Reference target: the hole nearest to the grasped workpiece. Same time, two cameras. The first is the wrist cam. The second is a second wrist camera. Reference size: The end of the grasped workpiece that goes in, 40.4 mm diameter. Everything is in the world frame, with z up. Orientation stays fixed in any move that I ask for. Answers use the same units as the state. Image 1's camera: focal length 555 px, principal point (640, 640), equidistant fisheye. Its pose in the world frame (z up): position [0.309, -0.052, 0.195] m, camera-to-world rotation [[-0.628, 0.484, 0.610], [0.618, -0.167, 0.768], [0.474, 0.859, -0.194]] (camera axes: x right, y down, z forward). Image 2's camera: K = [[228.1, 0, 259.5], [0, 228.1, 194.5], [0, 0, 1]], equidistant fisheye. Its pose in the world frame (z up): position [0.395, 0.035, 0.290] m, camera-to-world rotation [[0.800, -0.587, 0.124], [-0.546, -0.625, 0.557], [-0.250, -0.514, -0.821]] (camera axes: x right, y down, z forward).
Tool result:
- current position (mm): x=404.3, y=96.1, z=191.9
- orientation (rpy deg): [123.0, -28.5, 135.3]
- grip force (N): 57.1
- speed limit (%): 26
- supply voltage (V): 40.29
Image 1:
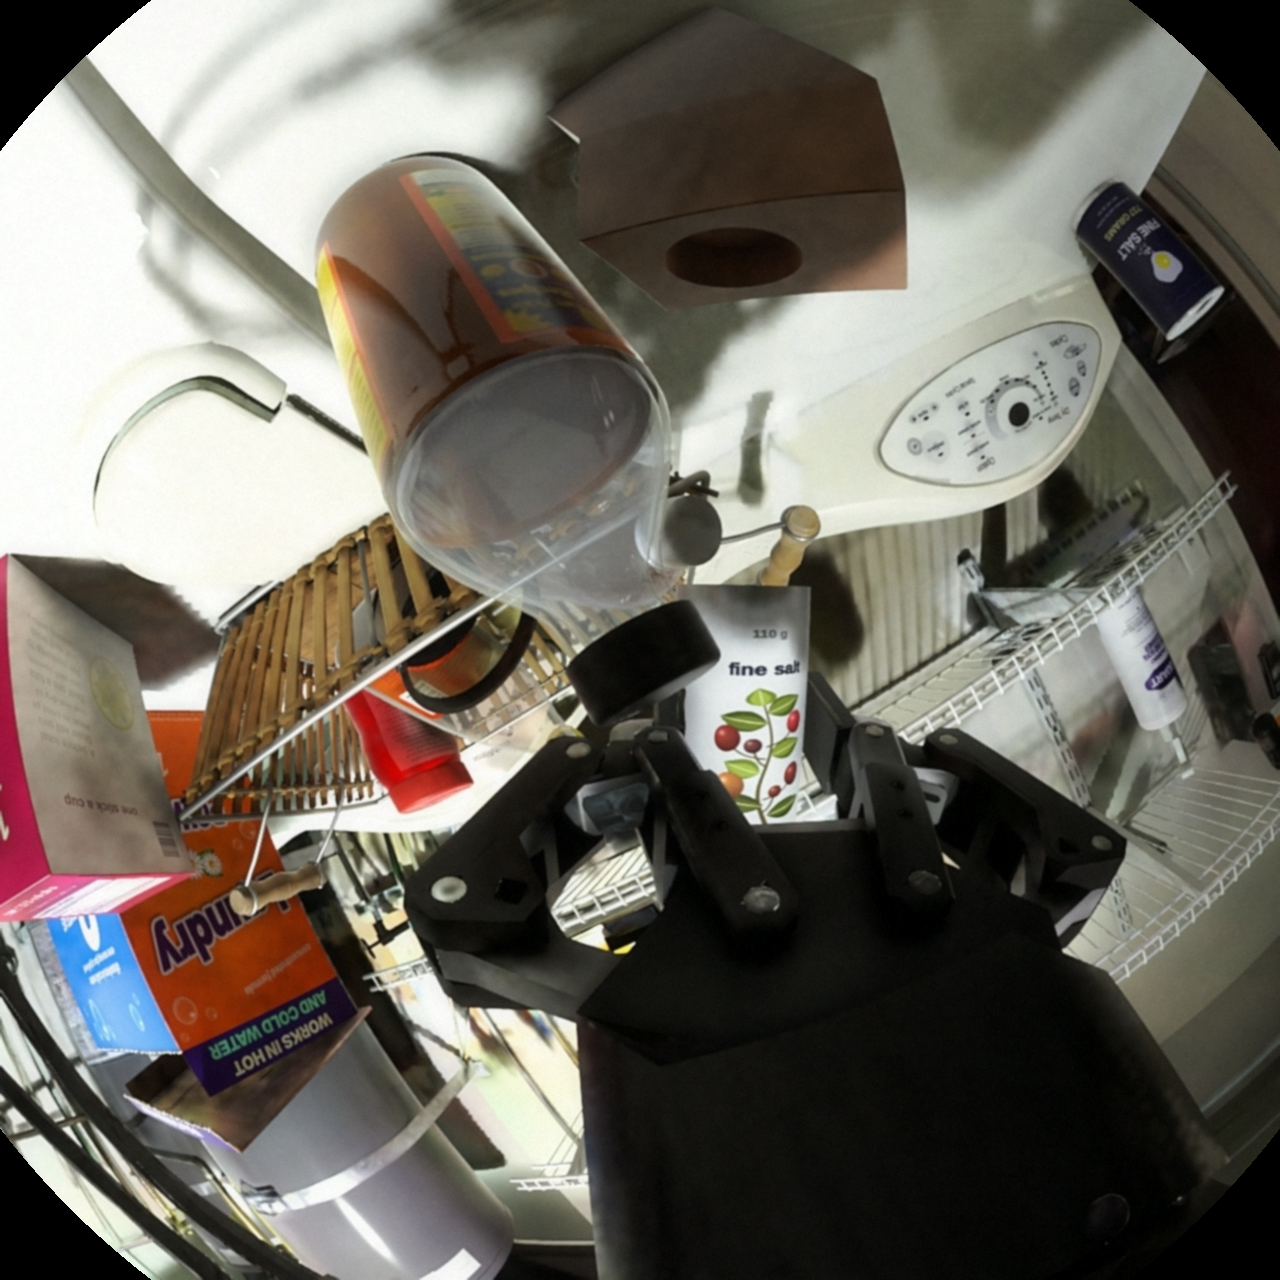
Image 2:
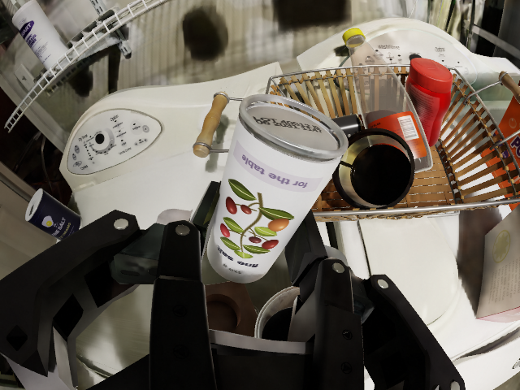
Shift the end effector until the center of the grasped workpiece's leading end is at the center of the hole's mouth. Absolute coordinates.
x=343.8, y=96.1, z=108.0
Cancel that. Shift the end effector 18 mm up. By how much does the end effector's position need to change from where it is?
x=0.0, y=0.0, z=18.0
